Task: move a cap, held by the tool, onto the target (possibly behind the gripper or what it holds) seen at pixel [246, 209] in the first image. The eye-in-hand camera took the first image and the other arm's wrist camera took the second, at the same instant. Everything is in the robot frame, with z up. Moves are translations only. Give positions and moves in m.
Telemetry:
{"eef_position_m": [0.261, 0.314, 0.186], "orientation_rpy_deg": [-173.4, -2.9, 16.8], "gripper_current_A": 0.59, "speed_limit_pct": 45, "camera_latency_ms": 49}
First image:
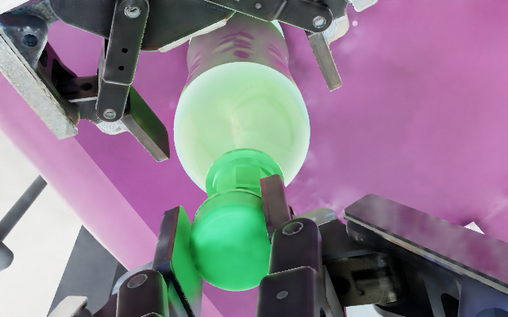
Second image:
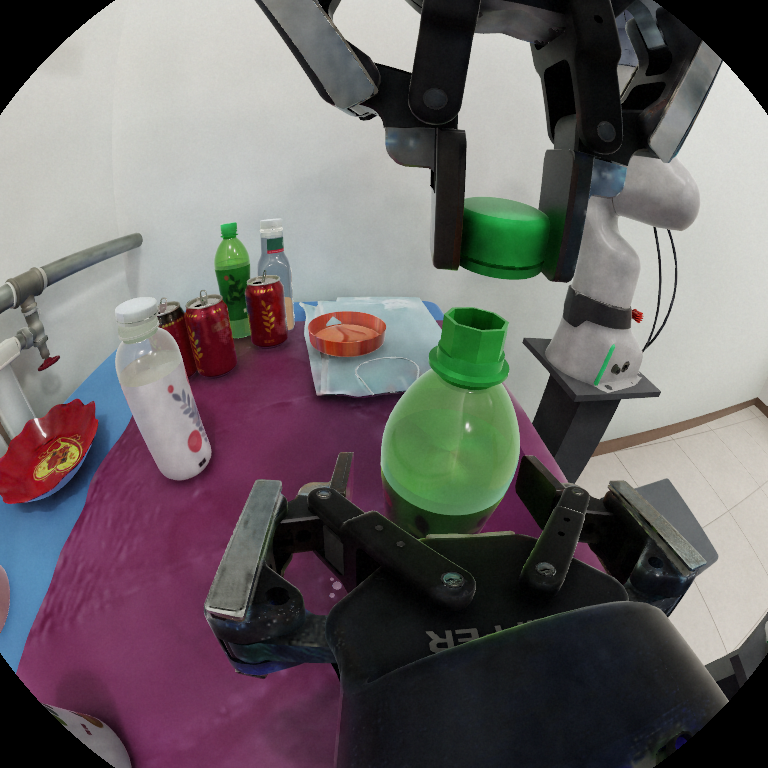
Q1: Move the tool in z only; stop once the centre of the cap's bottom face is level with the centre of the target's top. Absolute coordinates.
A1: [0.261, 0.314, 0.161]
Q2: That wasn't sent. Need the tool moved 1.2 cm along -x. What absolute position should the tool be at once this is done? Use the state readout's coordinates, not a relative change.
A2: [0.249, 0.314, 0.186]
